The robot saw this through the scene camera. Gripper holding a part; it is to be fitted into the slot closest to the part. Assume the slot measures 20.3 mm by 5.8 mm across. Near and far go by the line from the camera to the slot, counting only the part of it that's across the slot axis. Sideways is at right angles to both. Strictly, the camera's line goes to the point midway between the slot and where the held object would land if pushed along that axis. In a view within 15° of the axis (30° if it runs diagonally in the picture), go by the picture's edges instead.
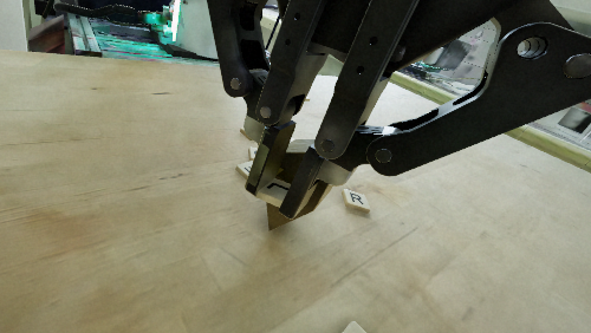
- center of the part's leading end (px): (286, 185)
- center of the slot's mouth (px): (293, 181)
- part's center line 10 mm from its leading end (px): (277, 192)
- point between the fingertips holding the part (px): (274, 196)
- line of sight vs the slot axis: 34 degrees
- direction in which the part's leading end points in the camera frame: [0.60, -0.28, 0.75]
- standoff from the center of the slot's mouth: 1.5 mm
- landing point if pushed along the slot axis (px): (287, 184)
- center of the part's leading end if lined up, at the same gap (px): (292, 182)

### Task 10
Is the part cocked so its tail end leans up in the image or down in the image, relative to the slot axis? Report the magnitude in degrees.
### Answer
0 degrees

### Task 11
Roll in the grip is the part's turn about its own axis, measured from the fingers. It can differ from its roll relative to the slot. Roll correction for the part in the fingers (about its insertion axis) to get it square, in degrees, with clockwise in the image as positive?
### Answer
14°

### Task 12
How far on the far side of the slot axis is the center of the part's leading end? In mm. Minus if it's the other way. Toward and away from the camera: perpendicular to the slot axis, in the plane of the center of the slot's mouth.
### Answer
4.4

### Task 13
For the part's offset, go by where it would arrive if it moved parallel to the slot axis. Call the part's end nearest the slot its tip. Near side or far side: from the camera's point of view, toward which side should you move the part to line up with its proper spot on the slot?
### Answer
Near side

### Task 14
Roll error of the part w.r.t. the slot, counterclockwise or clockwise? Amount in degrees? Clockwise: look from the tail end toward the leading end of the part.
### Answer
14 degrees counterclockwise

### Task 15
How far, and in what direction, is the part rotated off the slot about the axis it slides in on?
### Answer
14 degrees counterclockwise
